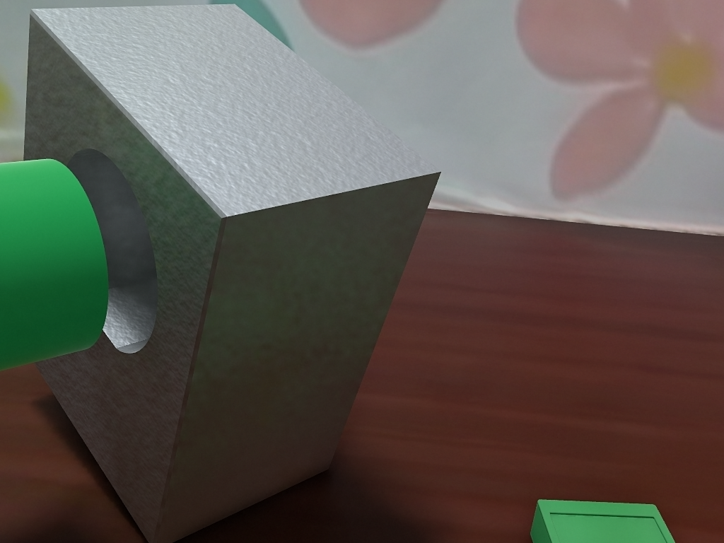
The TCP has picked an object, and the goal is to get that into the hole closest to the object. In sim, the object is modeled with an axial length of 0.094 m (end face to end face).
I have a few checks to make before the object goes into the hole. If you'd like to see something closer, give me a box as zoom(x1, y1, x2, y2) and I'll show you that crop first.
zoom(0, 20, 390, 410)
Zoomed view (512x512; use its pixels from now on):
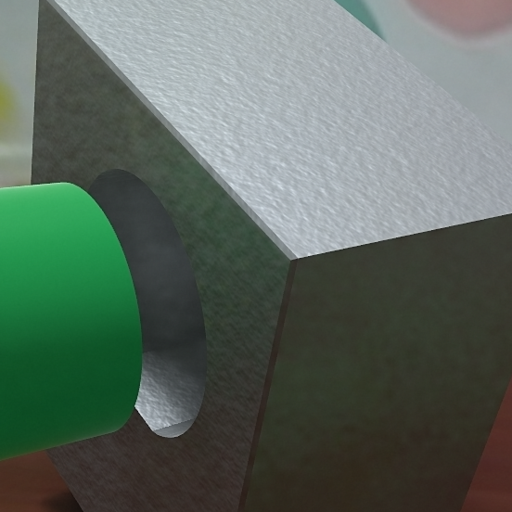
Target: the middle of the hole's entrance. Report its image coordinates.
x=137, y=305
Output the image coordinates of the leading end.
x=81, y=309
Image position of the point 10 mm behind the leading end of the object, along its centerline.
x=21, y=319
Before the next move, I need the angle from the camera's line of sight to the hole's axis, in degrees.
67
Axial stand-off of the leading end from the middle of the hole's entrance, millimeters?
10.3 mm
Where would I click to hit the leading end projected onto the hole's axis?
x=80, y=318
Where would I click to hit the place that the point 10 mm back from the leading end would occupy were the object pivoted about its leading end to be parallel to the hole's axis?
x=20, y=322
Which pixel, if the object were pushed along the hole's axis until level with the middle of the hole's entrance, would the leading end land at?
x=139, y=297
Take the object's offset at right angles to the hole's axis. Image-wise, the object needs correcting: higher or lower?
Lower
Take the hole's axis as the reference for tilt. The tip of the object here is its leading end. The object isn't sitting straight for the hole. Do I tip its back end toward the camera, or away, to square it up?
Away
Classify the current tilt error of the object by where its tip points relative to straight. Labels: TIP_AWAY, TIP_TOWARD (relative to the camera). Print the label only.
TIP_AWAY
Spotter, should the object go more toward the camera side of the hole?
No
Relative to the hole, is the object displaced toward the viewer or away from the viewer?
Toward the viewer
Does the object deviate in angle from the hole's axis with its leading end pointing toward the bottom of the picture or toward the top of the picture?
down
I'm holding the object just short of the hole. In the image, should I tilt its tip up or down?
Up
